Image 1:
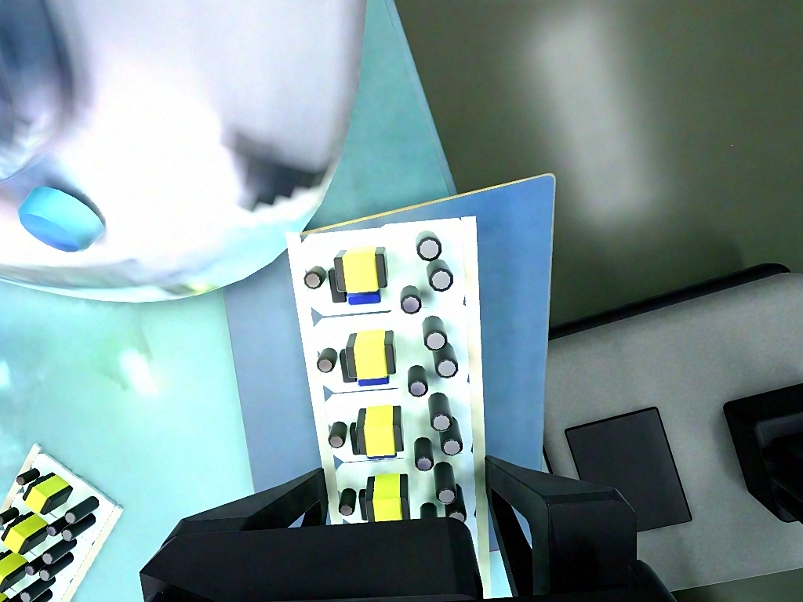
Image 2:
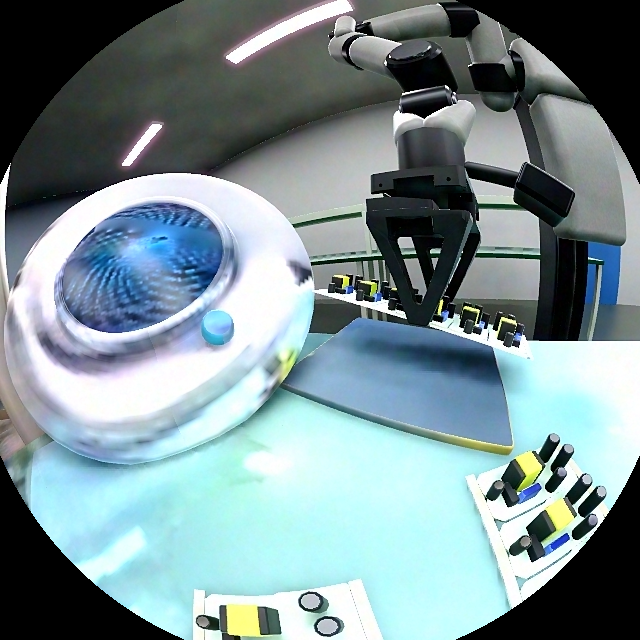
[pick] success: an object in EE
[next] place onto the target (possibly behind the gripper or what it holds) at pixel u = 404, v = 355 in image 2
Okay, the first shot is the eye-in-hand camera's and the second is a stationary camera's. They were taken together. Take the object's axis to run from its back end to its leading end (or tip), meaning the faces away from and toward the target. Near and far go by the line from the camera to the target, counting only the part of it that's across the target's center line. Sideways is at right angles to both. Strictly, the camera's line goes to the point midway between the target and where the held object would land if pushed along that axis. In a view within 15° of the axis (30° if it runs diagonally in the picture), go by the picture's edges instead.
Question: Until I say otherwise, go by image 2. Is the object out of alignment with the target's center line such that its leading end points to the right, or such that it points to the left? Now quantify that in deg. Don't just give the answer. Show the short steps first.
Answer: Leading end at (421, 313)
10 mm back along its center line: (423, 301)
If it were straight, that would be at (420, 301)
The difference has a component of 2.6 px to the right
At about 1.2 px/mm, that's 2.6 / 1.2 = 2.2 mm
Its back end leans asin(2.2 / 10) = 13° that way, so its leading end points to the left
=> 13 degrees left
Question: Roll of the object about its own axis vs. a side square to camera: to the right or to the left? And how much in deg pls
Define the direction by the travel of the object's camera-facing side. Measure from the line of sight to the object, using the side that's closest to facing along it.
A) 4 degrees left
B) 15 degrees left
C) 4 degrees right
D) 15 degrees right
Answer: B
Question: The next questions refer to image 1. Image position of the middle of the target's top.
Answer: (395, 401)
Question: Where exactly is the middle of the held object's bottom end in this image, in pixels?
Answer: (403, 459)
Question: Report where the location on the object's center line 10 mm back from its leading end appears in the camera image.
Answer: (404, 476)
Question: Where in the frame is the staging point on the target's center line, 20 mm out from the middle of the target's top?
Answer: (387, 416)
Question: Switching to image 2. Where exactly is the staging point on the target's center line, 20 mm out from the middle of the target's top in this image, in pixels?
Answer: (404, 333)
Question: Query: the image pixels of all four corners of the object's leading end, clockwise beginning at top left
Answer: (312, 292), (351, 287), (523, 337), (532, 361)
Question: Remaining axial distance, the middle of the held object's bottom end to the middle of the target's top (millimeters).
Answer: 35.8 mm
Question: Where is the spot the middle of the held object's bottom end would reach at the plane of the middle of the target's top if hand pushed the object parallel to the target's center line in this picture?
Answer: (420, 353)
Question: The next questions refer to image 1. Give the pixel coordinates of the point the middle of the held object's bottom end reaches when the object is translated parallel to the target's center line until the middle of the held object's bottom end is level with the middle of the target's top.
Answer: (415, 425)
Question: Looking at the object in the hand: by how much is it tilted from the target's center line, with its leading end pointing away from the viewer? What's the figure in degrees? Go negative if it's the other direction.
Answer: -6
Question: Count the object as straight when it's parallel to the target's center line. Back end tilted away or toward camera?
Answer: away
